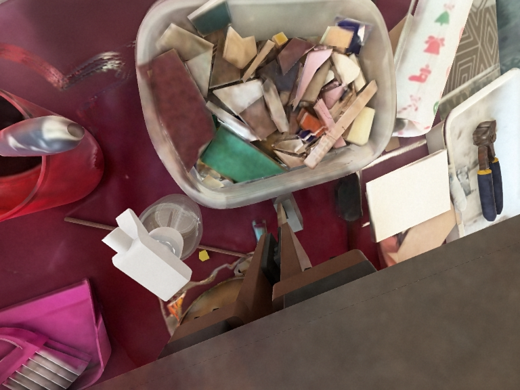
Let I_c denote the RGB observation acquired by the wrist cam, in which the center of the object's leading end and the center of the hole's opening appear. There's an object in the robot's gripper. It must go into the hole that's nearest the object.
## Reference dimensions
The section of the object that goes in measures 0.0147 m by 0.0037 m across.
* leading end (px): (281,207)
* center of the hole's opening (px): (284,212)
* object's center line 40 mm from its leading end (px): (282,220)
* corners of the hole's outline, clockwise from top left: (279,207), (283,205), (288,218), (284,219)
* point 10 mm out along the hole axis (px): (283,215)
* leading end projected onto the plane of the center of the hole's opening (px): (281,207)
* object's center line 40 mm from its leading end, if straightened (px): (276,219)
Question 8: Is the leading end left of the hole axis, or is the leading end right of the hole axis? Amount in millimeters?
left, 4.5 mm
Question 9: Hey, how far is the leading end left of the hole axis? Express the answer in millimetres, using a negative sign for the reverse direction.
4.5
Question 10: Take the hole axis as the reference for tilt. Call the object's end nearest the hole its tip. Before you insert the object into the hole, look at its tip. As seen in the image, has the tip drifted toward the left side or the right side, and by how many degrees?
The left side, 7 degrees
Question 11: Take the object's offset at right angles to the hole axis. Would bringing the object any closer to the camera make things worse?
Yes
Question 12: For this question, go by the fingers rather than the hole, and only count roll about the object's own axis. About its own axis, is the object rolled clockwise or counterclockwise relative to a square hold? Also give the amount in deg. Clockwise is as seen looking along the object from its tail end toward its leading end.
clockwise, 7°
